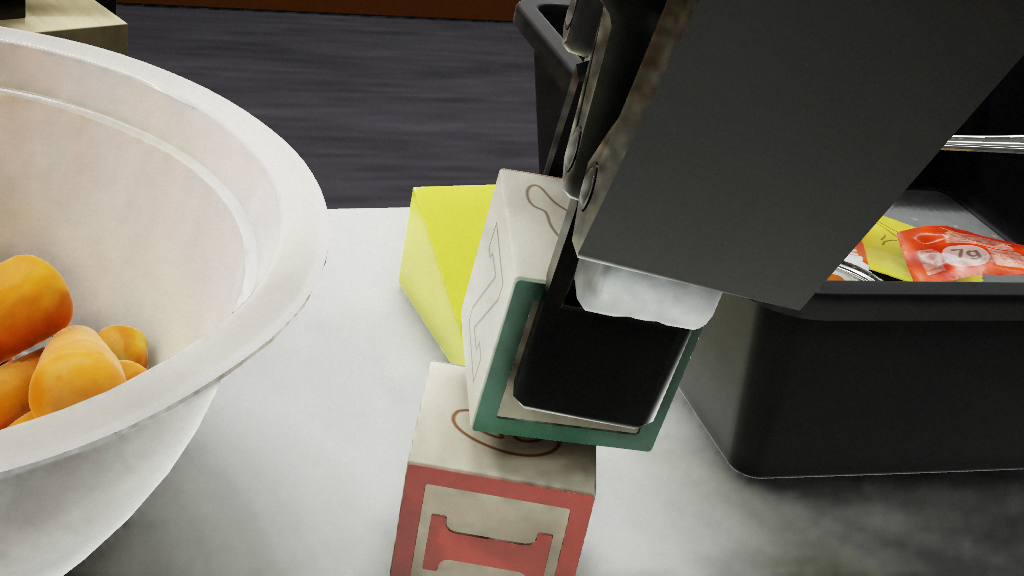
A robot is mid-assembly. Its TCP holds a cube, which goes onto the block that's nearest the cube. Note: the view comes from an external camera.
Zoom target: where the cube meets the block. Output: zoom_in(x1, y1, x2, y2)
zoom_in(230, 66, 740, 576)
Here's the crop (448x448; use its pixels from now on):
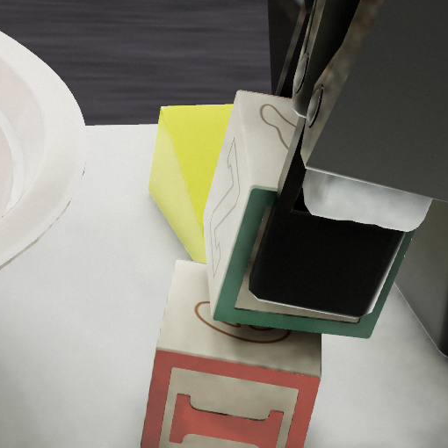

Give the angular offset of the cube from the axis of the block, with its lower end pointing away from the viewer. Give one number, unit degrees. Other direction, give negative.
5.8

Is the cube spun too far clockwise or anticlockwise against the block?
anticlockwise

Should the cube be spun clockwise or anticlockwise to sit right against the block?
clockwise

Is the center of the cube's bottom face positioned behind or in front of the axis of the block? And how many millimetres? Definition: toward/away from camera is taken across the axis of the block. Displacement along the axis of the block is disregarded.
Behind, 6.3 mm

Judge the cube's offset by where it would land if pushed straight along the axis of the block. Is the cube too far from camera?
Yes

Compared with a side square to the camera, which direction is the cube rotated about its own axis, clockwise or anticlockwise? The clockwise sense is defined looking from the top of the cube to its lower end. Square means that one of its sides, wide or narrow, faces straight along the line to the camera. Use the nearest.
Anticlockwise

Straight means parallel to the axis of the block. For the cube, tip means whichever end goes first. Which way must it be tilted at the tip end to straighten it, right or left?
right

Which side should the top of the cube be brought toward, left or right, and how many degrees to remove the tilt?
Left, 4.9°

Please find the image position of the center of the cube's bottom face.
(282, 274)

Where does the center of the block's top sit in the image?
(244, 313)

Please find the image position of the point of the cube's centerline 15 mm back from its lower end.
(303, 212)

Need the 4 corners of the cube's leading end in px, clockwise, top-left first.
(202, 214), (344, 234), (370, 340), (210, 321)

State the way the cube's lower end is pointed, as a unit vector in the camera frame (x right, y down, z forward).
[-0.24, 0.79, 0.56]

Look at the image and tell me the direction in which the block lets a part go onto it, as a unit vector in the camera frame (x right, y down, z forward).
[-0.17, 0.86, 0.48]

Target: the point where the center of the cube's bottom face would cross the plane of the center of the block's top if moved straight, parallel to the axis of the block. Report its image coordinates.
(276, 301)
